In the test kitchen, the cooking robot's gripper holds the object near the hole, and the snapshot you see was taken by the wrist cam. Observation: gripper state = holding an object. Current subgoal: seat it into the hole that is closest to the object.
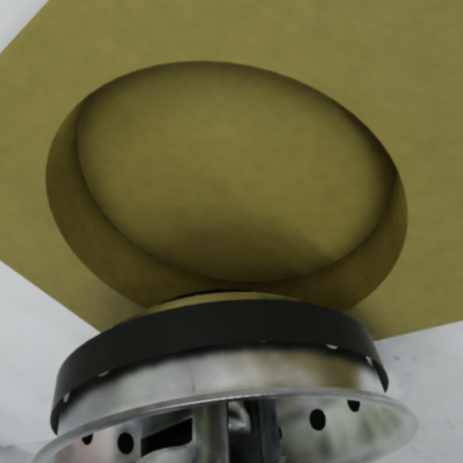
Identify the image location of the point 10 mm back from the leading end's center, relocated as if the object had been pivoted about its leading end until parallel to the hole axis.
(205, 366)

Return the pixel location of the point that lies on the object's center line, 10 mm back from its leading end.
(216, 369)

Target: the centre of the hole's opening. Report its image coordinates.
(216, 231)

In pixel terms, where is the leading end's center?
(212, 332)

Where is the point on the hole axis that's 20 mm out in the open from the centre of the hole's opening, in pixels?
(200, 301)

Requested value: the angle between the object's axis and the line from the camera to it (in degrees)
63

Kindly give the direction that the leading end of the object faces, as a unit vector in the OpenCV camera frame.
[-0.10, -0.75, 0.65]

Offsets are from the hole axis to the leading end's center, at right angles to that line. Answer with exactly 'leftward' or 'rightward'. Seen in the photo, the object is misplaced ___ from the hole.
rightward

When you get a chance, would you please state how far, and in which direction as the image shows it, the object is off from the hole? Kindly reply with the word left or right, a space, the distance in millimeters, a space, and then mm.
right 4.2 mm

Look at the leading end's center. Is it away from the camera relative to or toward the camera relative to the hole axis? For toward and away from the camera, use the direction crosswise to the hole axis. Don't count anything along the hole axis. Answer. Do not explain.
Away

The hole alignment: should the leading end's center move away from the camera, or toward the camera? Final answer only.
Toward

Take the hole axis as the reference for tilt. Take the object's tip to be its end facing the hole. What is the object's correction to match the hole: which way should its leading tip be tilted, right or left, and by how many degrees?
Right, 17 degrees

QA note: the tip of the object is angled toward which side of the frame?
Left

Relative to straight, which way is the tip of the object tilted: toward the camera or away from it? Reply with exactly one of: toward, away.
toward

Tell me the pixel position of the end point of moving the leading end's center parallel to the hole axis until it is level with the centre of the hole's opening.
(217, 308)

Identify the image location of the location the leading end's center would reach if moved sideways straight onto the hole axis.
(210, 255)
